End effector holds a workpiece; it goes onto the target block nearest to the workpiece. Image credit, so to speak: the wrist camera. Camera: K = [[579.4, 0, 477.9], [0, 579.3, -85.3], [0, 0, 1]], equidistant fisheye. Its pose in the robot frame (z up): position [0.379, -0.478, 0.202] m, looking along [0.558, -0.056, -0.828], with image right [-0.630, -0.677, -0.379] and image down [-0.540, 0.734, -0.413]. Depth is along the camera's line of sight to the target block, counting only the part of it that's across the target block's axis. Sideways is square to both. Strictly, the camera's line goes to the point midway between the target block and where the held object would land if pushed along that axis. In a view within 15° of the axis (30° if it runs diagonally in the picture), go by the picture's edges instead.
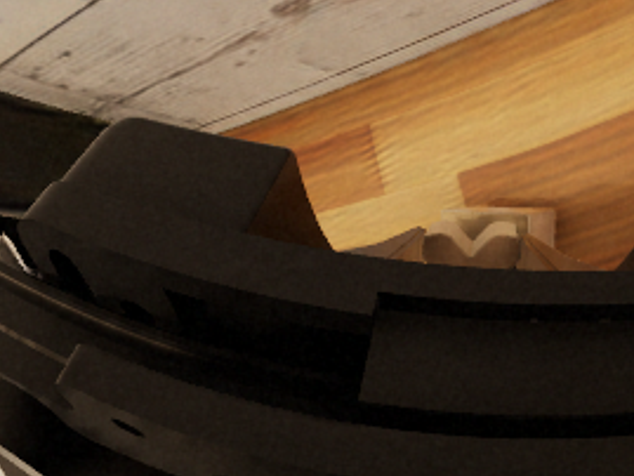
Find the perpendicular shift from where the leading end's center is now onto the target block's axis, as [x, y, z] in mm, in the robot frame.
[-0.3, 0.1, 0.0]
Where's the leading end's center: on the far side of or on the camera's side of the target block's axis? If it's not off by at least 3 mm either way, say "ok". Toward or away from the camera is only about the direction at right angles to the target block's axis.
ok
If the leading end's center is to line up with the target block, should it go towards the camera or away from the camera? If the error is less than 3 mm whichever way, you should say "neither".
neither
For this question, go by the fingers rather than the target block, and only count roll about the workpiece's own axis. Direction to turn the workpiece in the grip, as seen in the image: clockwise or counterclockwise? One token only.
clockwise
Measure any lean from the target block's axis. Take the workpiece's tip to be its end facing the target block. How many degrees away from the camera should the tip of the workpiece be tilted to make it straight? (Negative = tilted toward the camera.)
-18.8°
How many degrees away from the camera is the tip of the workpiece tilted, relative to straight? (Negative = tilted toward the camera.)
18.8°
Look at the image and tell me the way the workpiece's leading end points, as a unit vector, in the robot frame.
[0.31, 0.21, -0.93]
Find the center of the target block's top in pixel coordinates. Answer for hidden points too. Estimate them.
(481, 259)
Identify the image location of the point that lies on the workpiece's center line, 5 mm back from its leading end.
(471, 264)
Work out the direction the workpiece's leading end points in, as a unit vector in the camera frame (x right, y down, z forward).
[0.01, 0.37, 0.93]
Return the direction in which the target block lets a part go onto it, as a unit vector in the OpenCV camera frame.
[0.38, 0.41, 0.83]
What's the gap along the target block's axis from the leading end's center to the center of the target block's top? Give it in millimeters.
7.3 mm
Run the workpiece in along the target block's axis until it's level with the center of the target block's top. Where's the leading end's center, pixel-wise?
(481, 258)
